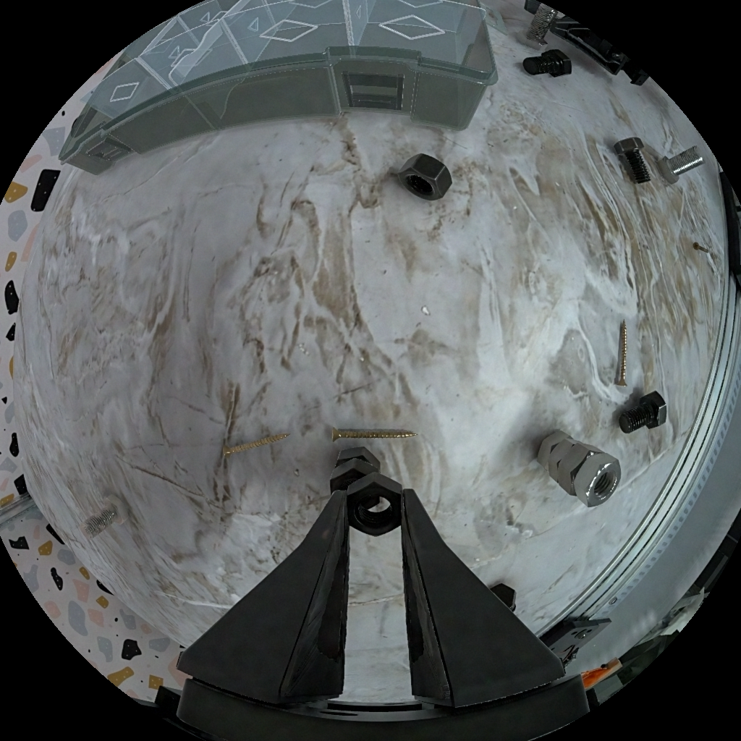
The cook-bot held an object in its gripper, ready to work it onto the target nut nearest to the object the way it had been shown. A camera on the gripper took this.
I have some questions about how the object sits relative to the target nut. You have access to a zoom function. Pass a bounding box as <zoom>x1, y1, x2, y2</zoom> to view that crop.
<zoom>290, 420, 460, 590</zoom>
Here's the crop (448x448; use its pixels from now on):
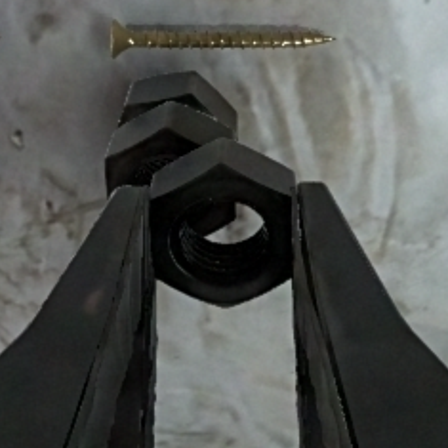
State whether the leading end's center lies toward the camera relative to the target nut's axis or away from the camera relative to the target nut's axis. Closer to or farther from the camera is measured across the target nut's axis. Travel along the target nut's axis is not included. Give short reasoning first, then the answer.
Leading end at (225, 205), target nut at (169, 194)
Gap along the axis ≈ 5.8 mm
Pushed straight on, it lands at (225, 186)
Its miss has a component of 13.3 px toward the camera
Scale that way ≈ 5.16 px/mm
Offset = 13.3 / 5.16 = 2.6 mm
=> toward
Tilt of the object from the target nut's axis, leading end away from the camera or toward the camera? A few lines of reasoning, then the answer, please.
If it were straight, the object would be seen about 33° from end-on
It's seen about 27° from end-on
Its rear end leans 33 - 27 = 6° toward the camera, so its leading end points away from the camera
=> away
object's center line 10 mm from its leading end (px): (223, 236)
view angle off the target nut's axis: 33 deg
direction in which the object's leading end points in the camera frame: [0.04, -0.01, 1.00]
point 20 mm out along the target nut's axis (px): (157, 269)
